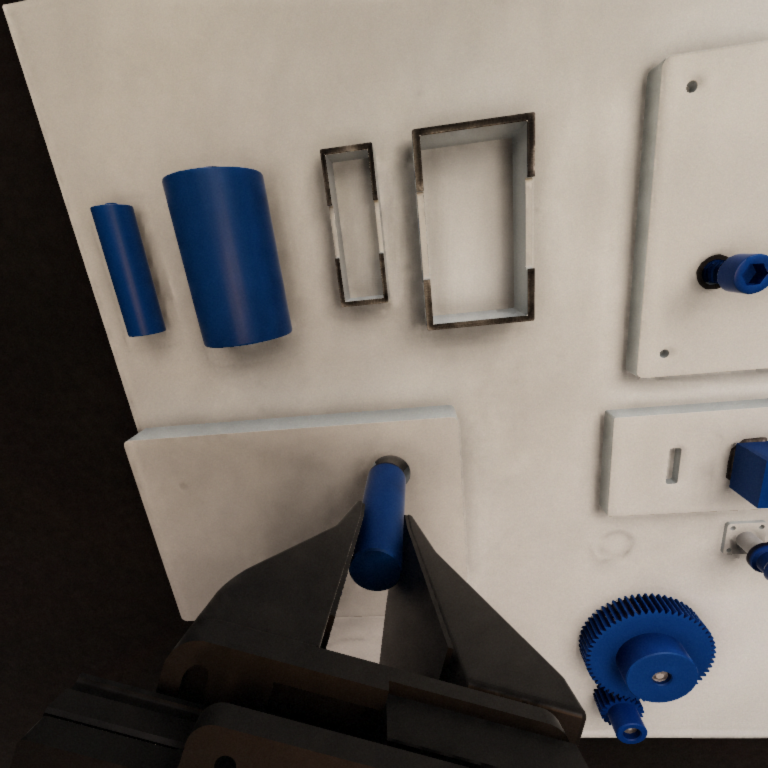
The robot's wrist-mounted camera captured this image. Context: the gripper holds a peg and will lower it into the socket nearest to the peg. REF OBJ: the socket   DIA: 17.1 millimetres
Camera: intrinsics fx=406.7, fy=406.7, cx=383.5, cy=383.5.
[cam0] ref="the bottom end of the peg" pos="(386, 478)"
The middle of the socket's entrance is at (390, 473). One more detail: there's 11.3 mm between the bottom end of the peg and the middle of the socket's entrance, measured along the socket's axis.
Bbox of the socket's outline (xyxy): [371, 455, 410, 490]
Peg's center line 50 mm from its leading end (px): (375, 570)
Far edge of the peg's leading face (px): (384, 495)
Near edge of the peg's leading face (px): (388, 461)
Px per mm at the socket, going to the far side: 2.0
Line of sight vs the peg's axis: 32°
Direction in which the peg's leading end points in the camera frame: [0.07, -0.32, 0.94]
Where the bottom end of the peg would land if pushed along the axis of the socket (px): (388, 465)
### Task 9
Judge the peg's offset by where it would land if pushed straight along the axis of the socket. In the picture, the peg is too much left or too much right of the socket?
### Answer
Too much left
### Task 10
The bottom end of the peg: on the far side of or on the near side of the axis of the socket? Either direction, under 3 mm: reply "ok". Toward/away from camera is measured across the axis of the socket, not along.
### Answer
Near side
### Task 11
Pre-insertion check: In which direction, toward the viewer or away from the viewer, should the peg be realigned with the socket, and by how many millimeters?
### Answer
Away from the viewer, 4 mm
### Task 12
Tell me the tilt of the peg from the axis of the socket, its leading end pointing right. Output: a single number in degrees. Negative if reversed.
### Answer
0
